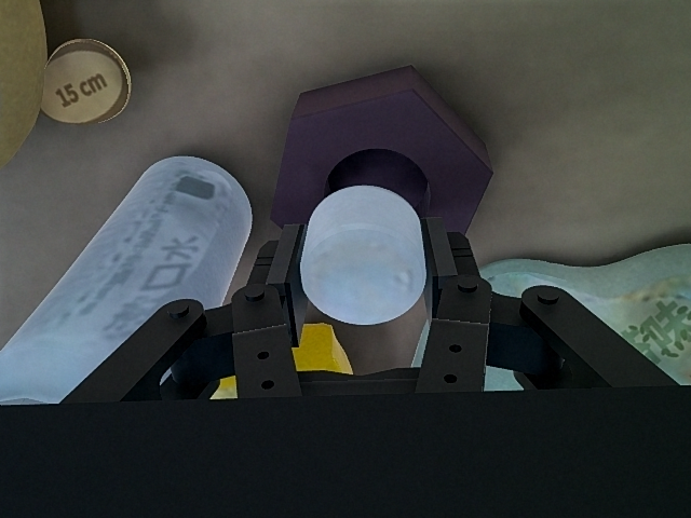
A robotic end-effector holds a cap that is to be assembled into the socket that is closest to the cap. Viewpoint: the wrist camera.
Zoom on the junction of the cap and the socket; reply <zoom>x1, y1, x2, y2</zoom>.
<zoom>260, 90, 500, 330</zoom>
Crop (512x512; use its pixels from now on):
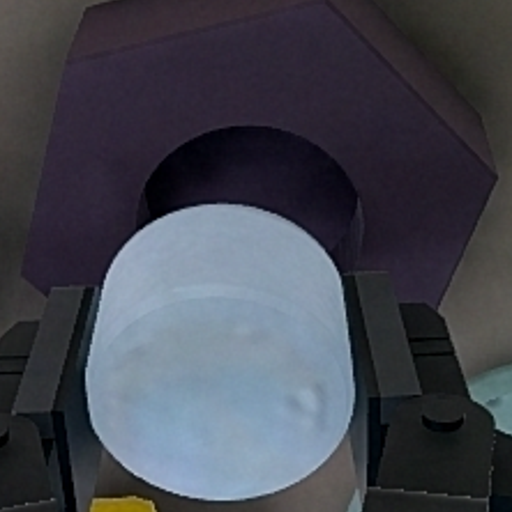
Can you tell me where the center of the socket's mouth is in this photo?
(248,230)
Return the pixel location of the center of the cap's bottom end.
(223,307)
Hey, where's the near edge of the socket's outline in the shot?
(257,125)
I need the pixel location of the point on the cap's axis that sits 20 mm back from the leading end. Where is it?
(219,384)
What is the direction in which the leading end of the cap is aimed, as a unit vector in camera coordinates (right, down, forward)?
[0.06, -0.58, 0.81]
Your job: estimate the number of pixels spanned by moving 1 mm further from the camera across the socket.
5.1
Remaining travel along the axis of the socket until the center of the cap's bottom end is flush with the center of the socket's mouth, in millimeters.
24 mm
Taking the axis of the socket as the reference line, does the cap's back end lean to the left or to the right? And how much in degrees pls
Right, 1 degree
